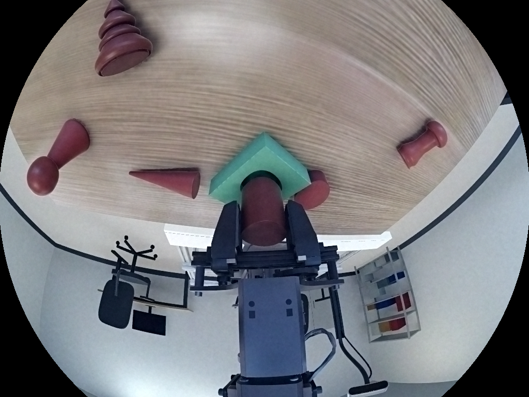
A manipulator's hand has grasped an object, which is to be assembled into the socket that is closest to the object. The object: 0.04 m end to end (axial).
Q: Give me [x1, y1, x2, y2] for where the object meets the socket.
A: [200, 160, 310, 270]
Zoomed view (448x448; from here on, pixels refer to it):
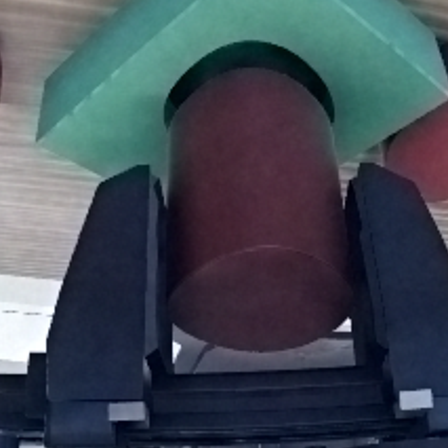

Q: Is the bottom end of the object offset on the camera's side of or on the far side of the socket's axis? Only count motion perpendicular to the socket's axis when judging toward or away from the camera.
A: Far side

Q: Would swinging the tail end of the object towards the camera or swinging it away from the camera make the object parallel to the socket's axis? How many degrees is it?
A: Away, 1°

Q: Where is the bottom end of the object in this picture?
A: (253, 134)

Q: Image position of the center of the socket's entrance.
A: (252, 117)

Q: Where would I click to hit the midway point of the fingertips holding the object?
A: (255, 194)

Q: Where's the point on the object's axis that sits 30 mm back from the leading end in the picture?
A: (265, 259)

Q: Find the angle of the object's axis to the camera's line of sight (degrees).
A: 50°

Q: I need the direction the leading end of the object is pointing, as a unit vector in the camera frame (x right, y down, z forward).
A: [-0.08, -0.78, 0.62]

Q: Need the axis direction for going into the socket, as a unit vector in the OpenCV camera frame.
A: [-0.07, -0.79, 0.61]

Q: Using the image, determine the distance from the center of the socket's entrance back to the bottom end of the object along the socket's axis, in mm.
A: 2.0 mm

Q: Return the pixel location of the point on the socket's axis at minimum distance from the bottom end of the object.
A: (253, 124)
